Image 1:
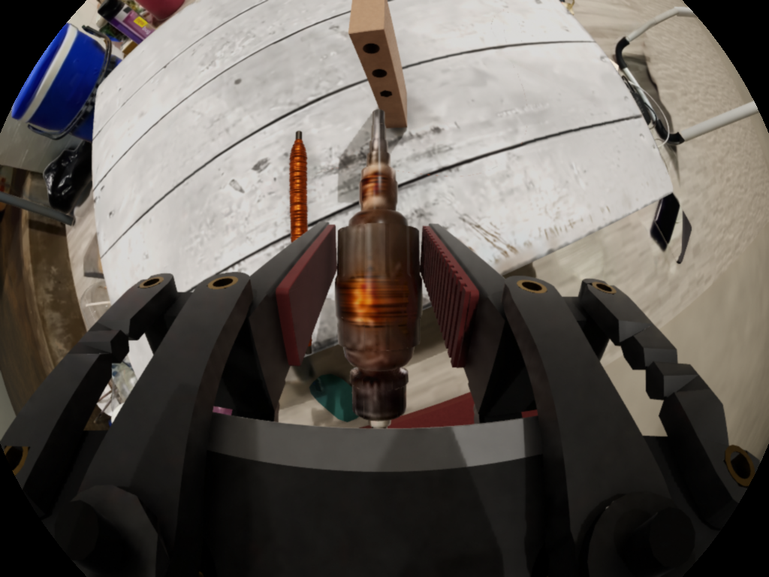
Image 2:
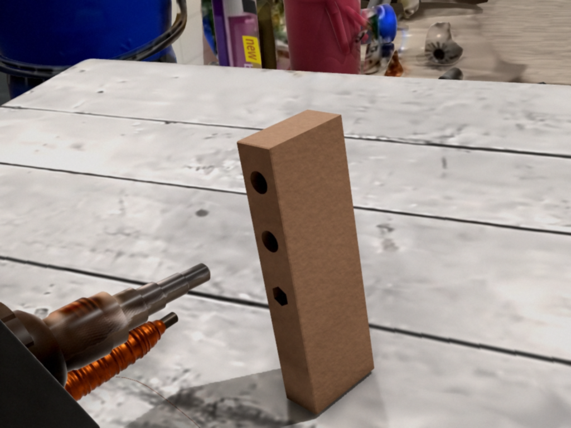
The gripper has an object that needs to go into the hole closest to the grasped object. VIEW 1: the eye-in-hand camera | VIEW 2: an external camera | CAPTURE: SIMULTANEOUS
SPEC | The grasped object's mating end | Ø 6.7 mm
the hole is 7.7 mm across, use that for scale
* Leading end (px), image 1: (378, 111)
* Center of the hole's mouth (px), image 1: (379, 73)
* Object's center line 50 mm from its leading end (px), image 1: (378, 210)
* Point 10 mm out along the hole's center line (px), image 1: (379, 88)
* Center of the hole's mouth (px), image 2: (269, 241)
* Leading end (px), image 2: (205, 271)
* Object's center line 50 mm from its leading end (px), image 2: (53, 346)
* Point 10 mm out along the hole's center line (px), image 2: (246, 255)
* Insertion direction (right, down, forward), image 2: [0.71, -0.40, 0.58]
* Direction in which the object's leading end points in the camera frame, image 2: [0.70, -0.33, 0.63]
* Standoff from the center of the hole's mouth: 26 mm
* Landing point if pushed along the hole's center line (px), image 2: (269, 235)
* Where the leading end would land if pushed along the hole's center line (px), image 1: (379, 70)
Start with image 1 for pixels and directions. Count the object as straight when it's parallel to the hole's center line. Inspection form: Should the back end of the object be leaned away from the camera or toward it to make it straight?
The back end should be leaned 5° away from the camera.
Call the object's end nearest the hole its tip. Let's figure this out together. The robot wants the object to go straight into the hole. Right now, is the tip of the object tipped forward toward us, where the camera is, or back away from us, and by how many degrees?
Back away from us, 5 degrees.
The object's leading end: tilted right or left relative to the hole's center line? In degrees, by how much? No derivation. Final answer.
Left, 1 degree
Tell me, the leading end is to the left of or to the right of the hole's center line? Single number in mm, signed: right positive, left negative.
0
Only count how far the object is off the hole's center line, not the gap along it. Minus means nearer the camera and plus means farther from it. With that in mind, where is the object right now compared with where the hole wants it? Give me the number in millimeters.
-3 mm
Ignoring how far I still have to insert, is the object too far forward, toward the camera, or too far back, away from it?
It's too far forward.
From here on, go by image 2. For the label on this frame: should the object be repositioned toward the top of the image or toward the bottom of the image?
Bottom
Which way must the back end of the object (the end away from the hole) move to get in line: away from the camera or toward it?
Away from the camera
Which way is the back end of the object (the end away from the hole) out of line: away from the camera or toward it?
Toward it
